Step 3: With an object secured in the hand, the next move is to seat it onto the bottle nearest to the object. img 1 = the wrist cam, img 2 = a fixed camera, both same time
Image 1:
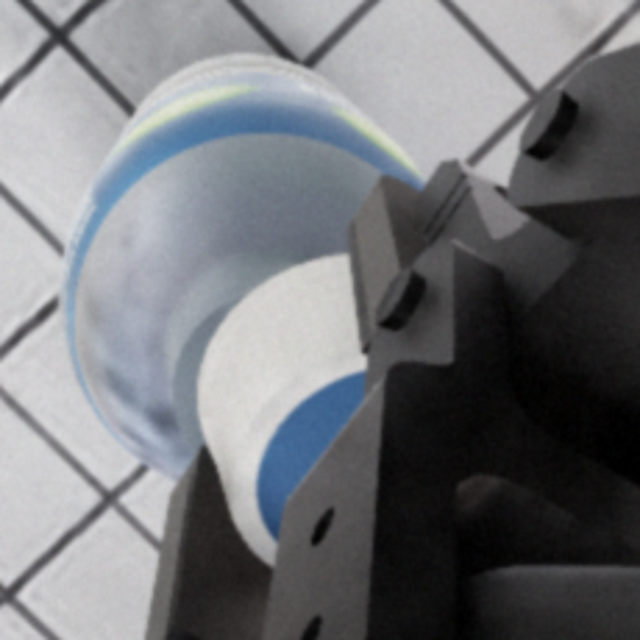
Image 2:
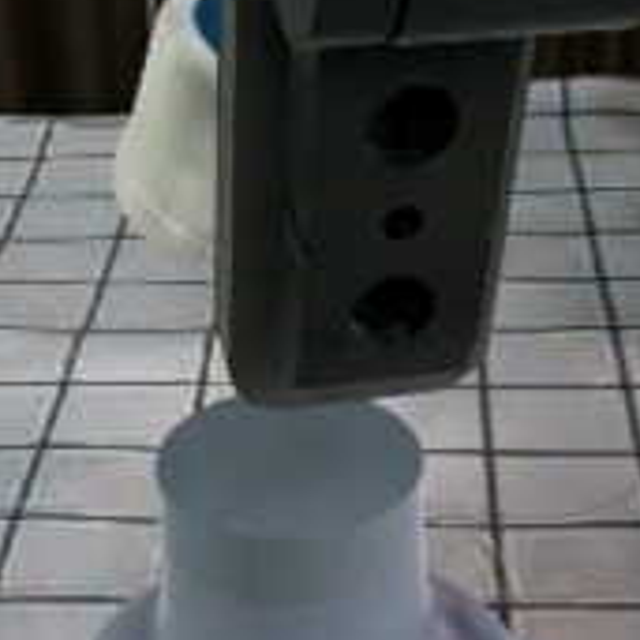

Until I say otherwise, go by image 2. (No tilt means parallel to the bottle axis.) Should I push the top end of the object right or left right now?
Left
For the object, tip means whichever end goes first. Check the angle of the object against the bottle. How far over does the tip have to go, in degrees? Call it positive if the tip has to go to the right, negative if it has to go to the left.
+18°
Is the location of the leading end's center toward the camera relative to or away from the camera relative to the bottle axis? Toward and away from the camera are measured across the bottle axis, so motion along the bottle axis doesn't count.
Away
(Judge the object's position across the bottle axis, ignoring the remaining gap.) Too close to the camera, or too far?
Too far.
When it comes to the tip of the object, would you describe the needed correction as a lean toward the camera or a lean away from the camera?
Toward
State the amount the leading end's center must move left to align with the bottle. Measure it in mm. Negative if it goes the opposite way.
0
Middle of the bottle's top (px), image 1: (274, 391)
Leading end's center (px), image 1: (340, 381)
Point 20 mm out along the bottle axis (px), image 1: (281, 442)
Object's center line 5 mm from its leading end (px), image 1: (351, 406)
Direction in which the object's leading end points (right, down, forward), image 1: [-0.20, -0.45, 0.87]
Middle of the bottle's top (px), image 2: (288, 458)
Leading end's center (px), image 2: (278, 211)
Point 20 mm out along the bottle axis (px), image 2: (281, 267)
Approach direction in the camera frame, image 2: [0.04, 0.87, 0.49]
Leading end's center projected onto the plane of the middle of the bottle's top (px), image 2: (286, 403)
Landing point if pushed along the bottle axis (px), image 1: (325, 335)
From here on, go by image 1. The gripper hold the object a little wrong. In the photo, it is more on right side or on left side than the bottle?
Right side
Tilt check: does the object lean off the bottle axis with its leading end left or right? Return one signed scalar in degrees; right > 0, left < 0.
-5
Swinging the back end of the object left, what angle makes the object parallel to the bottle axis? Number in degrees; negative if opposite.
5
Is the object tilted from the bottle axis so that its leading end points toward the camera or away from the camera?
Toward
